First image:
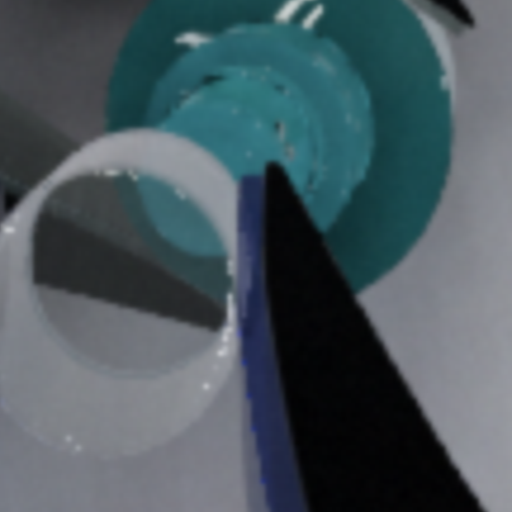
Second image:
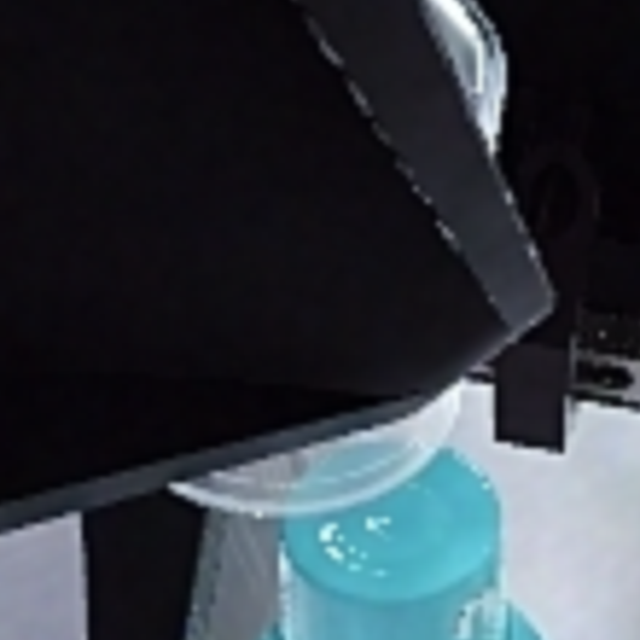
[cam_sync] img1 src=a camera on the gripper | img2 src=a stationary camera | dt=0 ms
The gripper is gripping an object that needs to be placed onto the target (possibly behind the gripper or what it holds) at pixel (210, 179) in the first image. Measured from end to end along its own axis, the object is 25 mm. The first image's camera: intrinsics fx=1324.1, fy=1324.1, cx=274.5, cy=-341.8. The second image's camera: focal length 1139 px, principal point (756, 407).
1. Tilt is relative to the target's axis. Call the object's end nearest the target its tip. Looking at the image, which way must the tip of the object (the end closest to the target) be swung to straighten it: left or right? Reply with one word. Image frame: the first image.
right
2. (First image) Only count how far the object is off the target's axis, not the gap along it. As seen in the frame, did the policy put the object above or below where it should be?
Below
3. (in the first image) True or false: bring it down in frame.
False
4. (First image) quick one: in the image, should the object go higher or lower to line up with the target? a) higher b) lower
a
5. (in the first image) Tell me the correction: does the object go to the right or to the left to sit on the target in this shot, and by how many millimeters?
To the right, 4 millimeters
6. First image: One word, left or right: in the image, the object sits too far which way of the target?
left
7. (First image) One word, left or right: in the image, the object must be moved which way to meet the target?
right
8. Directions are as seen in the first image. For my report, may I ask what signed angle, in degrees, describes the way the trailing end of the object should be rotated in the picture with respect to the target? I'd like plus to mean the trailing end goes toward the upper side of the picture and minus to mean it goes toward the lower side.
-3°
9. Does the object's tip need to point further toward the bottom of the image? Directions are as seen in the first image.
No
